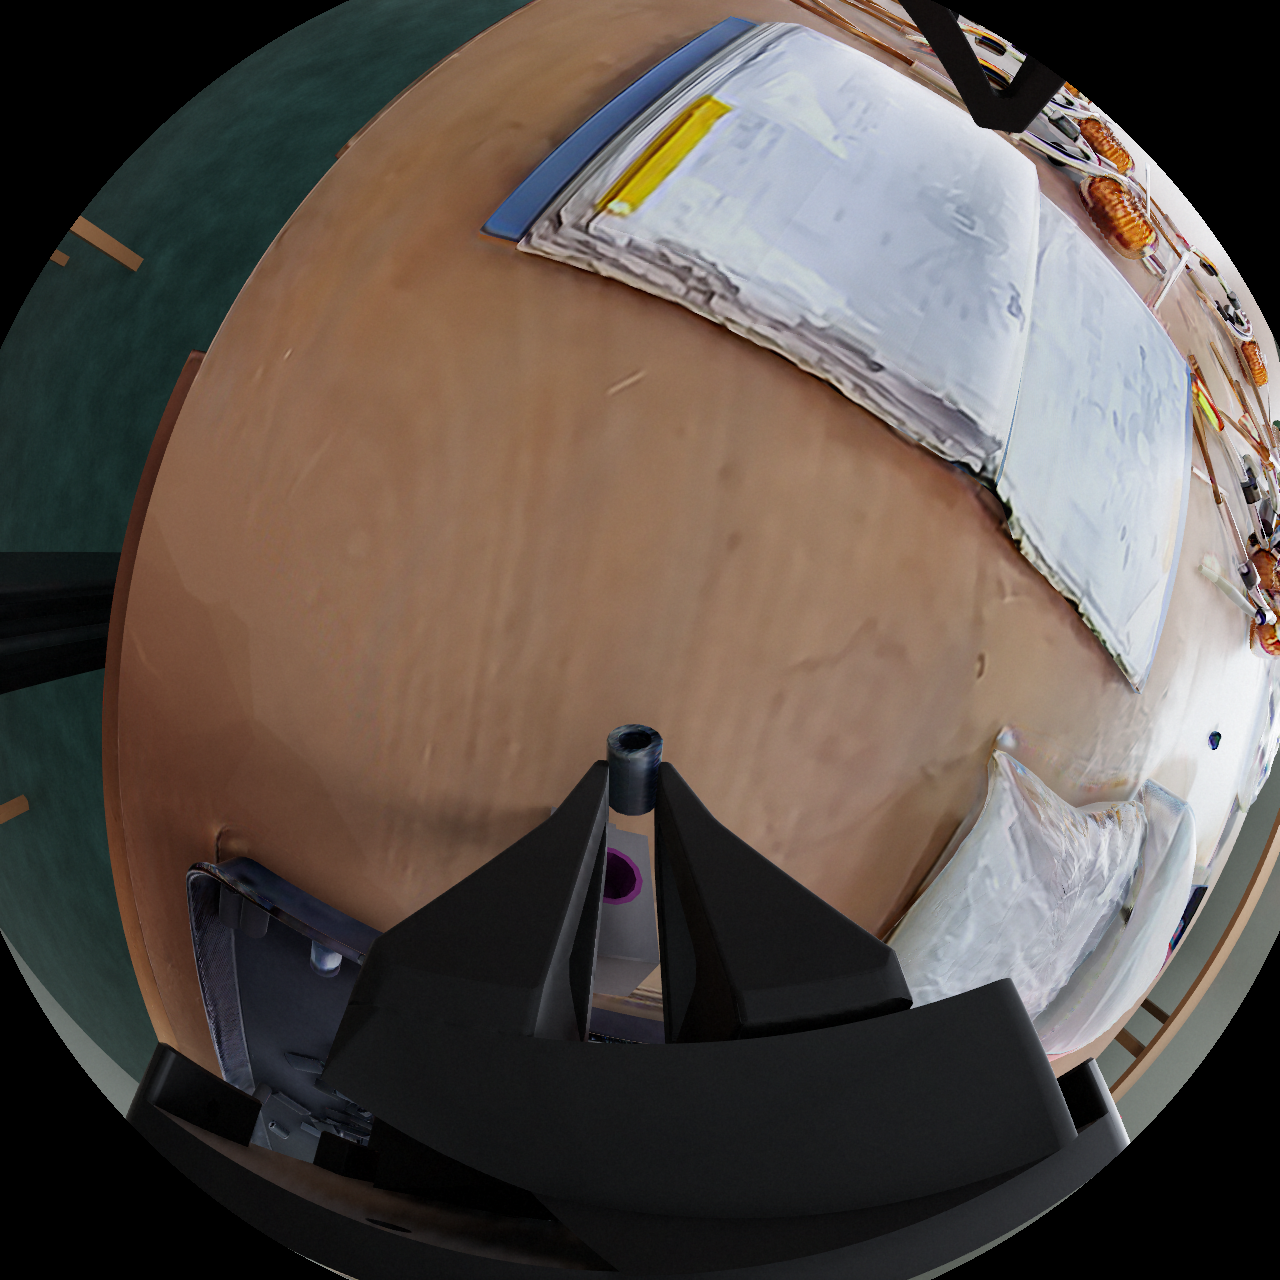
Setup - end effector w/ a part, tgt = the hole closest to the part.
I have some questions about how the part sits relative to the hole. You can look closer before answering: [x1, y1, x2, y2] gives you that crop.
[440, 730, 720, 1010]
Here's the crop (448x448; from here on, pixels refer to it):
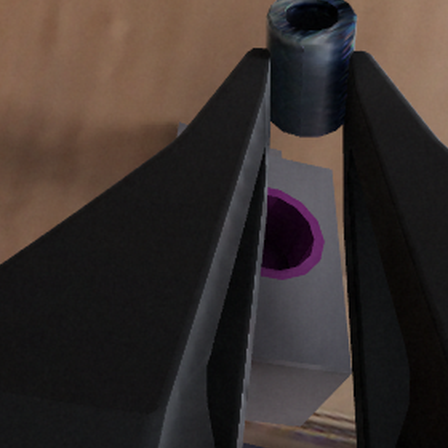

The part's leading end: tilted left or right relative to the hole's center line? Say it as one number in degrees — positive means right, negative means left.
18

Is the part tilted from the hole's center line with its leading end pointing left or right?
right

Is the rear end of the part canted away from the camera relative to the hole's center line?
no
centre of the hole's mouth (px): (268, 230)
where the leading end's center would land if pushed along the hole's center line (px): (259, 200)
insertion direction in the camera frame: [-0.36, 0.85, 0.37]
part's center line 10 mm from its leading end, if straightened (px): (331, 64)

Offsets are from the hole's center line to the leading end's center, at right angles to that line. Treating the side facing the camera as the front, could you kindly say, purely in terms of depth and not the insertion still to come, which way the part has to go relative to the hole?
Toward the front
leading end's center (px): (307, 110)
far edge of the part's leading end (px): (320, 85)
